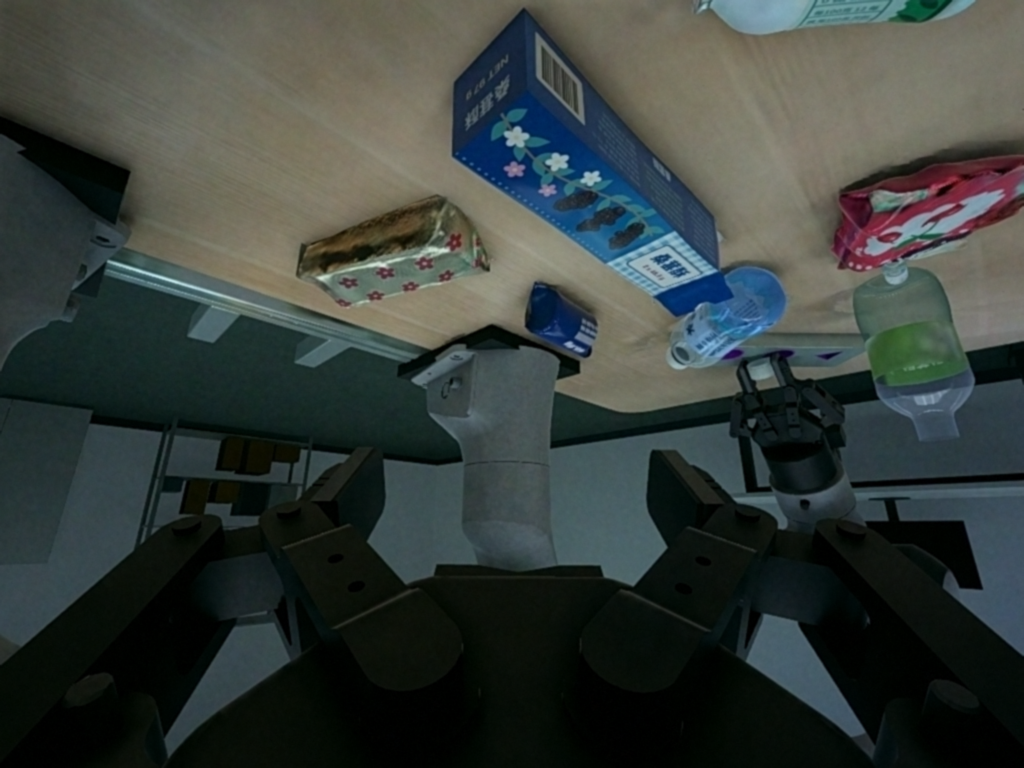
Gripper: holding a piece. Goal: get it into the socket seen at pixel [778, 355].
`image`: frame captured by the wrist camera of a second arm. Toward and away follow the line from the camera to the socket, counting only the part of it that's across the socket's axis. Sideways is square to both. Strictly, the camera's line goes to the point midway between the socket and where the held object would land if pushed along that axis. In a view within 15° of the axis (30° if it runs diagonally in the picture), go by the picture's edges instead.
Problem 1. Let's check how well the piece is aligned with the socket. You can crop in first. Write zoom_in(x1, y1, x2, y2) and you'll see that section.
zoom_in(700, 300, 810, 410)
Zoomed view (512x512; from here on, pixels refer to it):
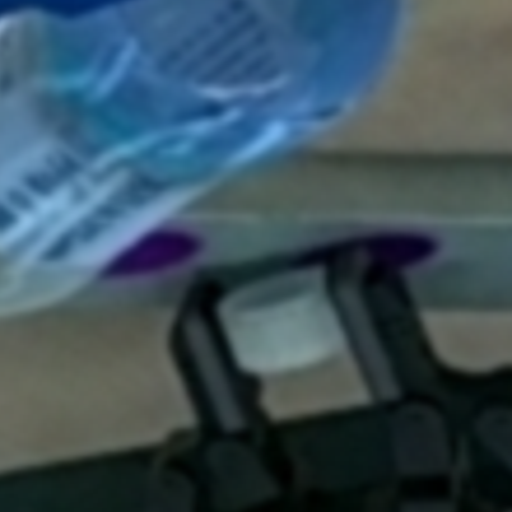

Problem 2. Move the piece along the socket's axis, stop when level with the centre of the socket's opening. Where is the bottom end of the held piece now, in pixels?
[272, 259]

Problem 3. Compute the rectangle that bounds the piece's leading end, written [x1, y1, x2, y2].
[216, 266, 340, 313]

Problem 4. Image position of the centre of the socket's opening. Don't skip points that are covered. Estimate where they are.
[364, 256]

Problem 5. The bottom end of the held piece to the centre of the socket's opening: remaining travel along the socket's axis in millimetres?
8.8 mm

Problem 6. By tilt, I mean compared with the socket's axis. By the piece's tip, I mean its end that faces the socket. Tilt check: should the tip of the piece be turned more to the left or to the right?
right

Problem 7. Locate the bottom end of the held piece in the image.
[277, 289]

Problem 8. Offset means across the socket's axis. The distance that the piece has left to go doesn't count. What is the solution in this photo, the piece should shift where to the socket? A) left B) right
B

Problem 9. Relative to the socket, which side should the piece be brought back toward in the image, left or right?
Right

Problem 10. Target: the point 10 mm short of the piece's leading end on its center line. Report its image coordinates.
[289, 323]

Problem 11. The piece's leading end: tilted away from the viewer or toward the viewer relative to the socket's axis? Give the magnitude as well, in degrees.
33.6 deg toward
